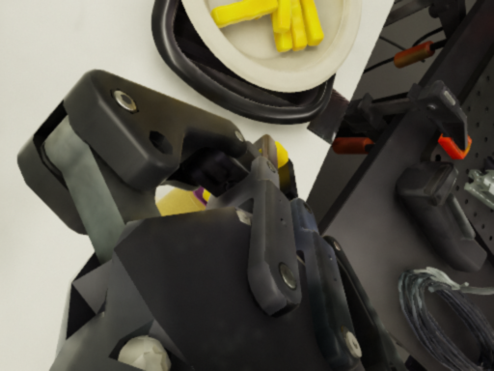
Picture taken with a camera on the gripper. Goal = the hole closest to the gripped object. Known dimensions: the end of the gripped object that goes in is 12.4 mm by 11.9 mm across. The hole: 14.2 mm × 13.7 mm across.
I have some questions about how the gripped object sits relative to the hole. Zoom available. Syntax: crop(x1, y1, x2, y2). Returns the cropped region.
crop(160, 140, 260, 240)
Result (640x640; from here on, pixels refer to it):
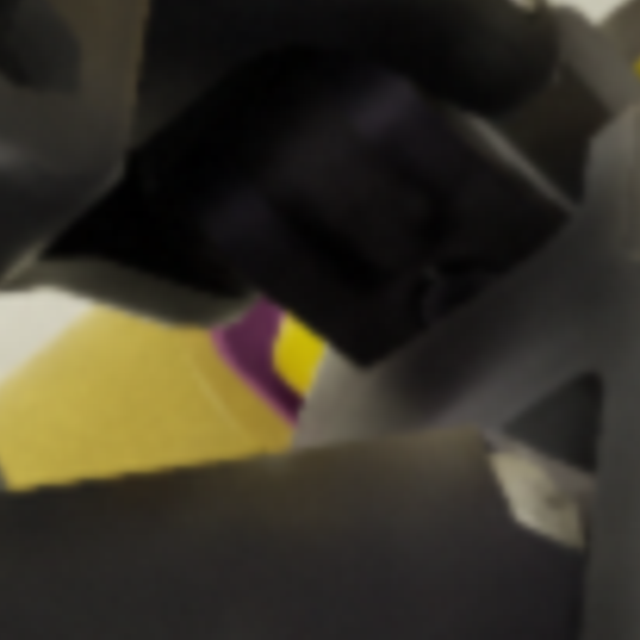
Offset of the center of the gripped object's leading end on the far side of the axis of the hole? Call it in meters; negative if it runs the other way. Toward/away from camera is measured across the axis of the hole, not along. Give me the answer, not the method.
-0.006
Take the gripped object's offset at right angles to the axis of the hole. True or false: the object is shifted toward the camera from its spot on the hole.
True
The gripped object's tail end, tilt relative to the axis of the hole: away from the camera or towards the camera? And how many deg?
12.2° towards
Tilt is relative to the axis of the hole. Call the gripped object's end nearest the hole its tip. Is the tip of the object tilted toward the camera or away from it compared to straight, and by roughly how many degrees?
Away from the camera, 12.2°
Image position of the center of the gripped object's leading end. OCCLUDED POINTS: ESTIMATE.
(315, 366)
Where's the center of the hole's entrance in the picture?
(281, 359)
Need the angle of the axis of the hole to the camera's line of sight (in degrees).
64.4
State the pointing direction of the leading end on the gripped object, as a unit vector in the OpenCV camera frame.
[-0.75, 0.44, 0.50]
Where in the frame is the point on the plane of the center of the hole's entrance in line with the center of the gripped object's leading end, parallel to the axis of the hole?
(275, 395)
